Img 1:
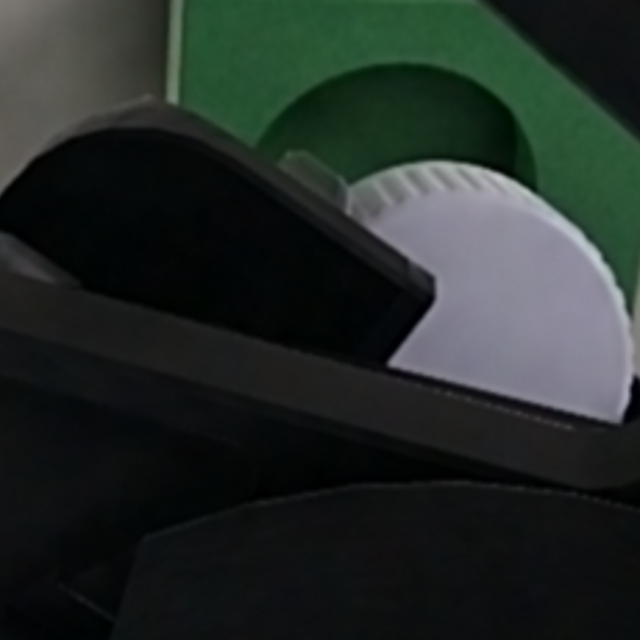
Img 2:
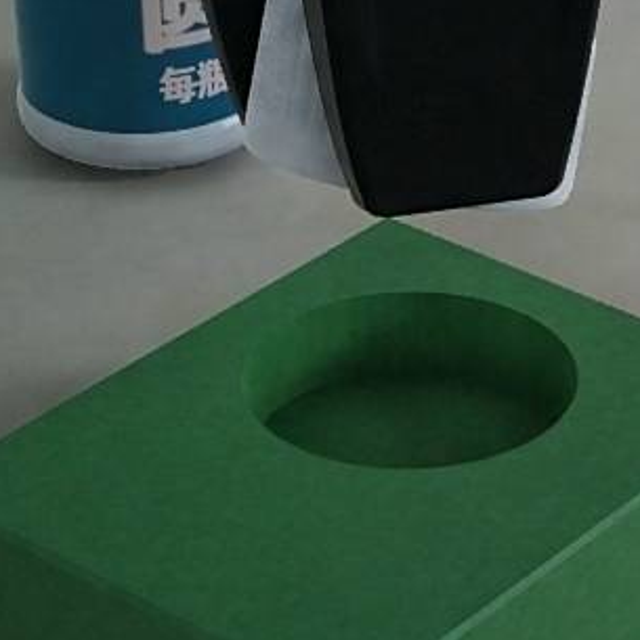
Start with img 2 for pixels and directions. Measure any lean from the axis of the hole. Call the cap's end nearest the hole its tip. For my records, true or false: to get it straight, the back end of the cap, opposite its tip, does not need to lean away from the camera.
True
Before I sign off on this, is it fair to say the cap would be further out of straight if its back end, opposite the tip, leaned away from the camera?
Yes
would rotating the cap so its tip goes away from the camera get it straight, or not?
yes
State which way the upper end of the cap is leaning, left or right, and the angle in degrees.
Right, 10 degrees
